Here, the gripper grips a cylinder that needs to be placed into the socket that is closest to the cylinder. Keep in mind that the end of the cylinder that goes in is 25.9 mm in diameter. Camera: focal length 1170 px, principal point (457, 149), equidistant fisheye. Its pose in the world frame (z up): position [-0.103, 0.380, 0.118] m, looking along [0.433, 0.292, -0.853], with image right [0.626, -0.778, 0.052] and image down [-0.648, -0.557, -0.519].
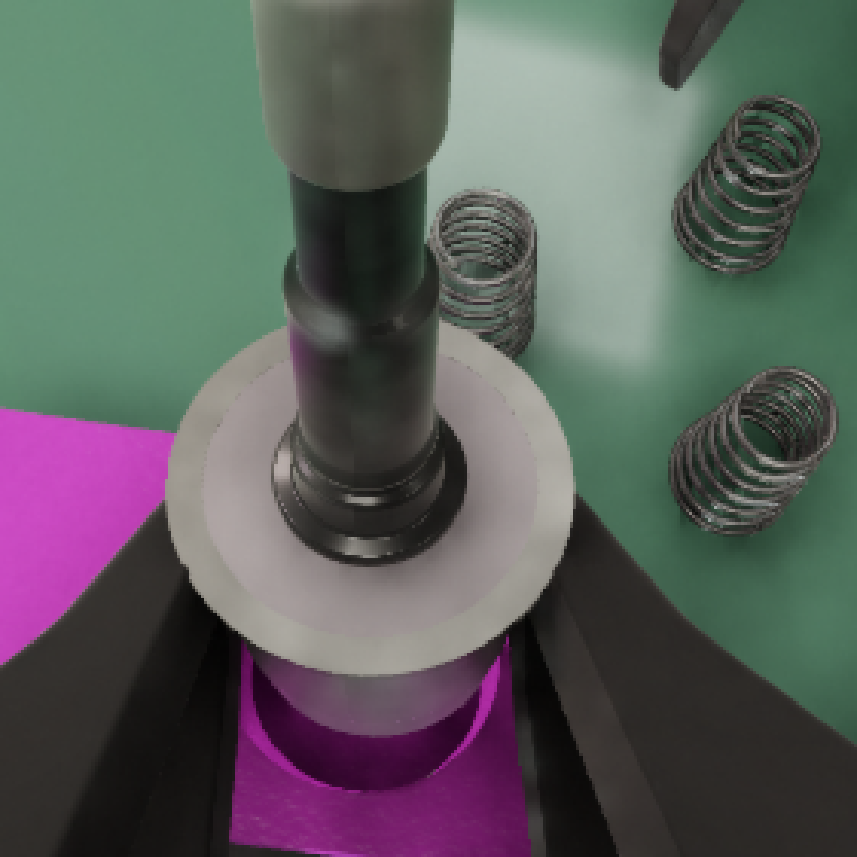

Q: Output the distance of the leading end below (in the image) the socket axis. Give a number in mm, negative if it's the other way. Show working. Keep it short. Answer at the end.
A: Leading end at (376, 619), socket at (360, 656)
Gap along the axis ≈ 10.6 mm
Pushed straight in, it lands at (377, 633)
Its miss has a component of 23.4 px toward the top of the picture
Scale that way ≈ 9.04 px/mm
Offset = 23.4 / 9.04 = 2.6 mm
Answer: -2.6
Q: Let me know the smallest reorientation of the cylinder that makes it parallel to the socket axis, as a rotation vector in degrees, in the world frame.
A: [7, -8, 0]
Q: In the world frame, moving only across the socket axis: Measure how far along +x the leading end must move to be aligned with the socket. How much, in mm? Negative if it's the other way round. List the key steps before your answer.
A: Move right ≈ -1.8 mm, along [0.63, -0.78, 0.00]
Move toward the bottom of the picture ≈ 2.6 mm, along [-0.78, -0.63, 0.00]
x: -1.8 × 0.63 + 2.6 × -0.78 = -3.2 mm
Answer: -3.2
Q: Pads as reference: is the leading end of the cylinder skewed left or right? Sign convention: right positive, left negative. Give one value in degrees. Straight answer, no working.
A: 0
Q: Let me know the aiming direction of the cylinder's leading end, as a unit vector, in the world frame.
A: [-0.14, -0.12, -0.98]
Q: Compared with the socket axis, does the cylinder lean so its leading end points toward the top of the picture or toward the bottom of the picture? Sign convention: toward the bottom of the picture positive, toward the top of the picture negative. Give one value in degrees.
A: 11
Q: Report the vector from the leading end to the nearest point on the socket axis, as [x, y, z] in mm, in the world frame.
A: [-3.1, -0.2, 0.0]
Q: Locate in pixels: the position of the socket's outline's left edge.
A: (222, 650)
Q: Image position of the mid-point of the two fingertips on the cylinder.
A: (373, 506)
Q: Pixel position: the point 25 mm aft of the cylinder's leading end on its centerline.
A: (371, 519)
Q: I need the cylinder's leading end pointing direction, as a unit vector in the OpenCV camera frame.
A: [-0.04, 0.67, 0.74]
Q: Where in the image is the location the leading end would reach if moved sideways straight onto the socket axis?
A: (357, 644)
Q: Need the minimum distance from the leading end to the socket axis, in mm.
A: 3.1
